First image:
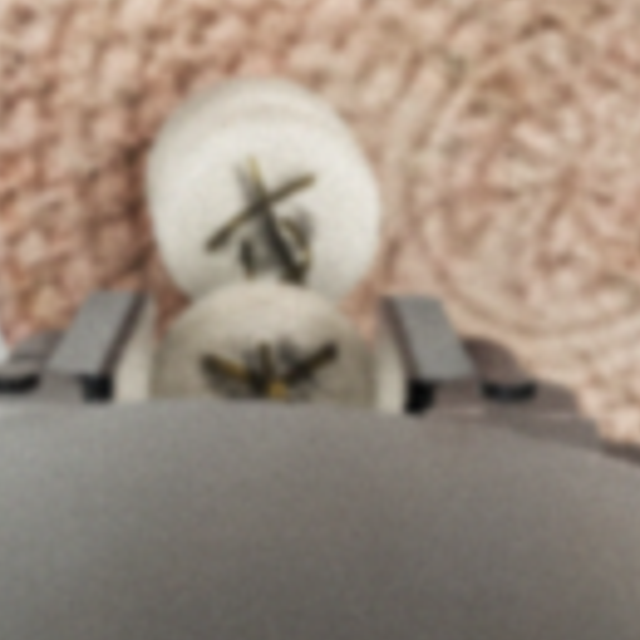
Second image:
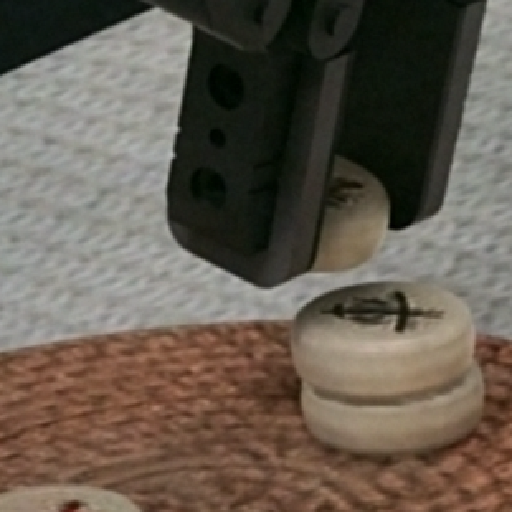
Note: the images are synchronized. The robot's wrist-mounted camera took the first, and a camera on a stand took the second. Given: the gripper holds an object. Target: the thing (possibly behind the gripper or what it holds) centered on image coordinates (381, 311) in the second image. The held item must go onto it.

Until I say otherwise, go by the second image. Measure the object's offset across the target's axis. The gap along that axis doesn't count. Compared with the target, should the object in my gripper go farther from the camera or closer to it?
It should go closer to the camera.

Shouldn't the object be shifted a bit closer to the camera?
Yes

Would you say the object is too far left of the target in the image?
Yes

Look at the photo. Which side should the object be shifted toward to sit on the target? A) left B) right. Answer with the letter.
B

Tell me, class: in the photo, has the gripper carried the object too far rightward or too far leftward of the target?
It has carried it too far leftward.

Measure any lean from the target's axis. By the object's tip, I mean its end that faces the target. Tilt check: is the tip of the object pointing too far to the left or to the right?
left

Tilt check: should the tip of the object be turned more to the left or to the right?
right

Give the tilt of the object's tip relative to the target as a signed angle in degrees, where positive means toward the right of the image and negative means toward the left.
-13°

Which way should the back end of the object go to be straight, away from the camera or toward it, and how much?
Away from the camera, 5 degrees.

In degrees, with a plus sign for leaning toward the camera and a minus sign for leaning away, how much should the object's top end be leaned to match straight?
-5°

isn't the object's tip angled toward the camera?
no
